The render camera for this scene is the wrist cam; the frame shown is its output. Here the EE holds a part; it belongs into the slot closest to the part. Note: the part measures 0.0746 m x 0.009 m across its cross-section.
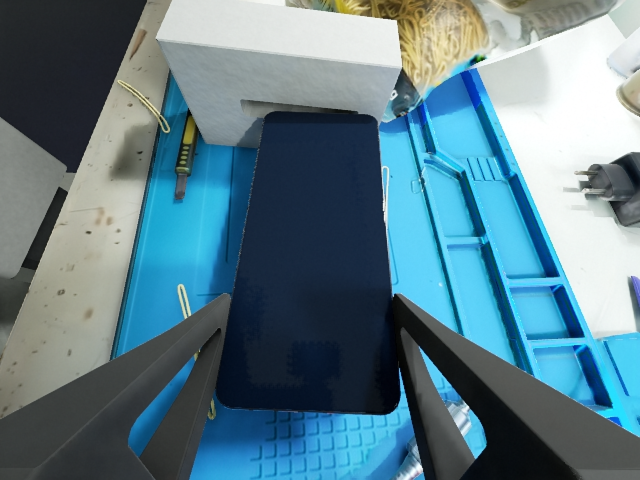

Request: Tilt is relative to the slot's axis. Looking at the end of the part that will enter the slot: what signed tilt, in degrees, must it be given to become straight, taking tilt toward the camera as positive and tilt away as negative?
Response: 3°
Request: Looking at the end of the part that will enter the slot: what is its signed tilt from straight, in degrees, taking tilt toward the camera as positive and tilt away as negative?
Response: -3°
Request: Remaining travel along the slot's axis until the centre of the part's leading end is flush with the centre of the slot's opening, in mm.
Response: 4.7 mm
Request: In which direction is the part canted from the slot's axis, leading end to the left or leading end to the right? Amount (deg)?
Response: 0°
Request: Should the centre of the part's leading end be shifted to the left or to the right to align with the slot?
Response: left
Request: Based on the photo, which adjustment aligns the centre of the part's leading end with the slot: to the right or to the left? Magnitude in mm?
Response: left, 14.4 mm
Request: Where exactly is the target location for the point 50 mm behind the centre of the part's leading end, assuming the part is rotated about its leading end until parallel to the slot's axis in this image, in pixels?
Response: (318, 179)
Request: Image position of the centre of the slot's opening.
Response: (300, 113)
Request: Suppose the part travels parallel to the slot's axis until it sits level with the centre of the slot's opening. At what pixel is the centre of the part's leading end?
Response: (321, 111)
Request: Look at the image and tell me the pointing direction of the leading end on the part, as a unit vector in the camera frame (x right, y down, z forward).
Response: [0.04, -0.91, 0.41]
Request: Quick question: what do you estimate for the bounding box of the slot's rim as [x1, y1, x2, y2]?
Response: [240, 100, 357, 125]
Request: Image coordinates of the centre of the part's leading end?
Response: (321, 117)
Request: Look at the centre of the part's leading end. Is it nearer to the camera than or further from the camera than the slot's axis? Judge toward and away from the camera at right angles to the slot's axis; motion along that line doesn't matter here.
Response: nearer
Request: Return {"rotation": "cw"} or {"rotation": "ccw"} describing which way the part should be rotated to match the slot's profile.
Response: {"rotation": "cw"}
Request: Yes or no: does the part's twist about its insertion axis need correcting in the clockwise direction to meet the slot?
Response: Yes
